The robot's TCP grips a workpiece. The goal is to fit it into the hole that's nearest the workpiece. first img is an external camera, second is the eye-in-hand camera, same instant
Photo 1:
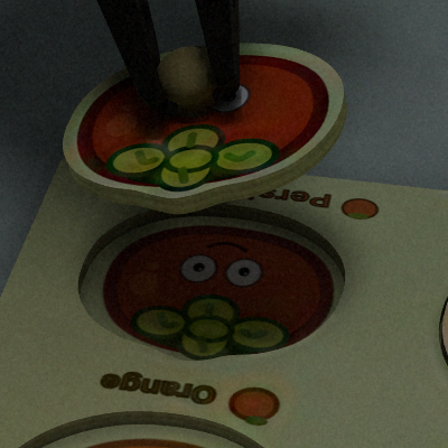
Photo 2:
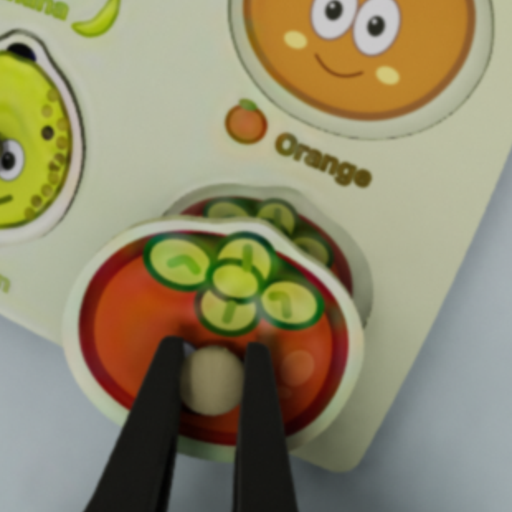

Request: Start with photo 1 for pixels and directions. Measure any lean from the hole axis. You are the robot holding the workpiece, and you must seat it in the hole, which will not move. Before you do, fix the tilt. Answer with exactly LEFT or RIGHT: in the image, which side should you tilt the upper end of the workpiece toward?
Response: RIGHT
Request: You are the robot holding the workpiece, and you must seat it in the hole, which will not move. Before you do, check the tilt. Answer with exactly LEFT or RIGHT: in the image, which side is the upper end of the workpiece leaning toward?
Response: LEFT
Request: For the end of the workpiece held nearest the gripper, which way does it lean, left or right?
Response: left
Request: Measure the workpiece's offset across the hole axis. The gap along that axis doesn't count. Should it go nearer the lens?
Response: No
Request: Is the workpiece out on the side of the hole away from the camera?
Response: No
